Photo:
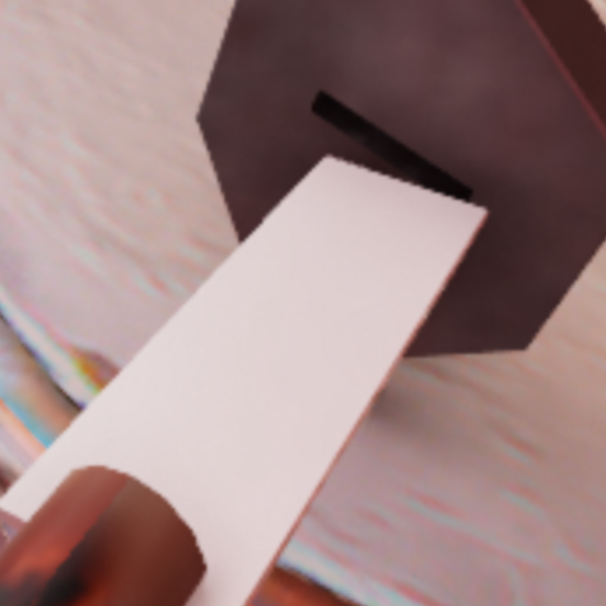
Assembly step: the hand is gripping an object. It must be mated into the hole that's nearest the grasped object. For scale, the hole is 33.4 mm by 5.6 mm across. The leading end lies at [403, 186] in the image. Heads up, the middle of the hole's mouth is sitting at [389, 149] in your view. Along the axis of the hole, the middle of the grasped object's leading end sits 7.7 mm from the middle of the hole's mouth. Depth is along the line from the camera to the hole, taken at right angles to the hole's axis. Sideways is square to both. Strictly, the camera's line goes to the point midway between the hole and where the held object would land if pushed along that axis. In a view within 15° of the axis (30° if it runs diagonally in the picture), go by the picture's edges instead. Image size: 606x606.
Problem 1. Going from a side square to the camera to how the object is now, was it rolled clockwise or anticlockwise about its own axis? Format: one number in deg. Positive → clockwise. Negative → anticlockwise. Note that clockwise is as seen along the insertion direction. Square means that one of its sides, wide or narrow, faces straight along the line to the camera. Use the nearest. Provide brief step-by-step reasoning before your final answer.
Across its leading end, its midline runs from [324, 159] to [487, 215]
Square to the camera, that would run from [334, 134] to [475, 240]
So it's rolled about 22° anticlockwise
Answer: -22
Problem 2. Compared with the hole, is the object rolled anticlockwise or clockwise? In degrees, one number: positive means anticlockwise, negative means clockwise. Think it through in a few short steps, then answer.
Across its leading end, its midline runs from [324, 159] to [487, 215]
Matched to the hole, that would run from [330, 141] to [479, 233]
So it's rolled about 15° anticlockwise
Answer: 15
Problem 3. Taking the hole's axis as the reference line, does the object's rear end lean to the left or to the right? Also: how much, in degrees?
3 degrees right
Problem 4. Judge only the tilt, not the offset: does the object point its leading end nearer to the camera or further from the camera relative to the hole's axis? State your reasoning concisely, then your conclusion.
Leading end at [403, 186]
50 mm back along its center line: [281, 348]
If it were straight, that would be at [246, 356]
The difference has a component of 27.5 px nearer to the camera
At about 4.36 px/mm, that's 27.5 / 4.36 = 6.3 mm
Its rear end leans asin(6.3 / 50) = 7° that way, so its leading end points further from the camera
Answer: further
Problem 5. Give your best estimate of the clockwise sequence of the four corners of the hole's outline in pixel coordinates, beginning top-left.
[319, 88], [474, 191], [462, 212], [310, 110]
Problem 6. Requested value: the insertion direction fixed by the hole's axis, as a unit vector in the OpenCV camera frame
[0.58, -0.41, 0.70]
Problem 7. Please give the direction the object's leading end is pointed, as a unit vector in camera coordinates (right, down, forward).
[0.49, -0.36, 0.79]
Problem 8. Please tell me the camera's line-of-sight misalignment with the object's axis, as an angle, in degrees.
35
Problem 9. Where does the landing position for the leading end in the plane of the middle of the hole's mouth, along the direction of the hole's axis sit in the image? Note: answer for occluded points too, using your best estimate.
[422, 165]
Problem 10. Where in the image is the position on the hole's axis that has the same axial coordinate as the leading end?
[369, 169]
